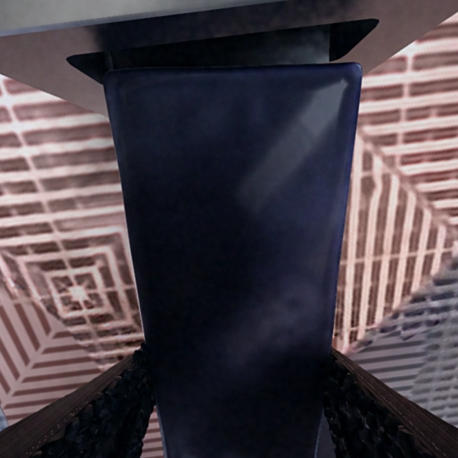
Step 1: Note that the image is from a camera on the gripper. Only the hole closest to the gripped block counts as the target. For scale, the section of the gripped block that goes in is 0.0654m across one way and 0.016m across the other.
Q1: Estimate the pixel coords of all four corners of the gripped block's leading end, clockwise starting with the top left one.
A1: (98, 65), (363, 53), (337, 79), (127, 88)

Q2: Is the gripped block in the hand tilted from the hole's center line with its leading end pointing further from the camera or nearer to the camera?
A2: further

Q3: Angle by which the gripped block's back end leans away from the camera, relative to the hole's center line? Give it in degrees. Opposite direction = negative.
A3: -2.4

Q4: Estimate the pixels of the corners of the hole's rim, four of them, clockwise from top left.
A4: (57, 56), (387, 16), (340, 60), (107, 88)

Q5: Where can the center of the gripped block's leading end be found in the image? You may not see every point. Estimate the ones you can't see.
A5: (229, 72)

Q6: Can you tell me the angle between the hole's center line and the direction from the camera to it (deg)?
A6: 69.8 degrees

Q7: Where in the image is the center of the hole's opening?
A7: (221, 59)

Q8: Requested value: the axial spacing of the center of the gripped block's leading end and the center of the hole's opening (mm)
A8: 2.4 mm

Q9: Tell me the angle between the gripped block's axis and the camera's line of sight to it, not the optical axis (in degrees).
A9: 69.8 degrees

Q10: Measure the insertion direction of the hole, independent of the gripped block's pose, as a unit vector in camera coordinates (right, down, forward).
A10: [-0.10, -0.94, -0.32]

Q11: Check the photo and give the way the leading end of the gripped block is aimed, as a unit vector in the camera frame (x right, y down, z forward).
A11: [-0.03, -0.96, -0.29]

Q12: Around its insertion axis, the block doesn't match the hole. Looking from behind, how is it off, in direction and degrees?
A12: Counter-clockwise by 1.9°

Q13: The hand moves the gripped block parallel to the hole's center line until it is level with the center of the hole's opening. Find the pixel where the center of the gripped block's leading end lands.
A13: (228, 62)

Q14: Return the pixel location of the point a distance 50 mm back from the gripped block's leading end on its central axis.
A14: (234, 249)

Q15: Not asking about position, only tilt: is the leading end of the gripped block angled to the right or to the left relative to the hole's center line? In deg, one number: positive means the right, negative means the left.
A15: 4.2

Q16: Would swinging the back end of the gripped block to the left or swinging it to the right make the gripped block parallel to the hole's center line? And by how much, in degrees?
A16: right, 4.2 degrees

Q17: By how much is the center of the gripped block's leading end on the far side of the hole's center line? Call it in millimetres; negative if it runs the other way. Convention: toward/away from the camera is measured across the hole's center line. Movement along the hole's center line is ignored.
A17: 2.5

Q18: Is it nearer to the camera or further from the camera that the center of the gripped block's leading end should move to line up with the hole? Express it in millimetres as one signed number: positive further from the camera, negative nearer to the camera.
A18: -2.5

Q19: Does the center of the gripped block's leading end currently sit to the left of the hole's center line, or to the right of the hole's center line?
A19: right

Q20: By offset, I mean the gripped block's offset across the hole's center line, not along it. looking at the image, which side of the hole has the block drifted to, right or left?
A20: right
